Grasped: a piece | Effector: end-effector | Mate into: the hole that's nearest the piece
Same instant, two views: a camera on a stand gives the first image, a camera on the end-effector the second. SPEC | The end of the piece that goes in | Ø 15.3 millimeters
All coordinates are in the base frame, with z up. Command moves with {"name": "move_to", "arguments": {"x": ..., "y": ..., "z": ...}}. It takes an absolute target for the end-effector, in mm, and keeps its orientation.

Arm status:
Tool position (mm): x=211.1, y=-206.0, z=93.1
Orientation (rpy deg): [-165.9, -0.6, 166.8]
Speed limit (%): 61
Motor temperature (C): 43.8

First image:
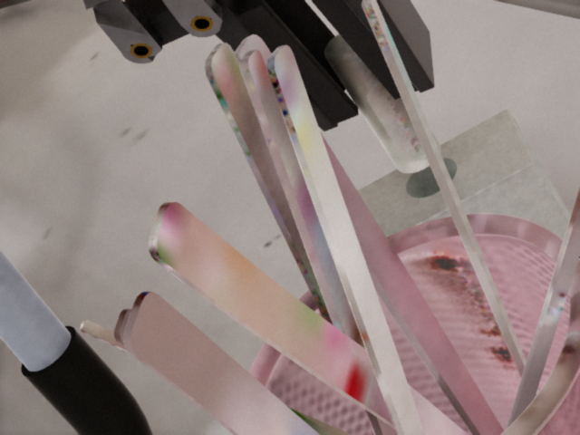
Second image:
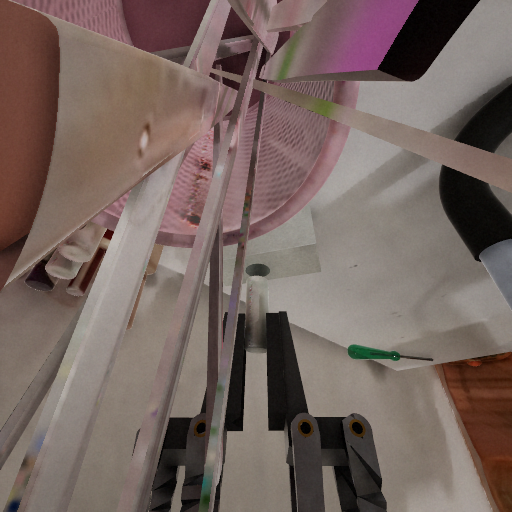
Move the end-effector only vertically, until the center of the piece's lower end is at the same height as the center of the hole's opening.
{"name": "move_to", "arguments": {"x": 211.1, "y": -206.0, "z": 85.6}}

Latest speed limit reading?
61%
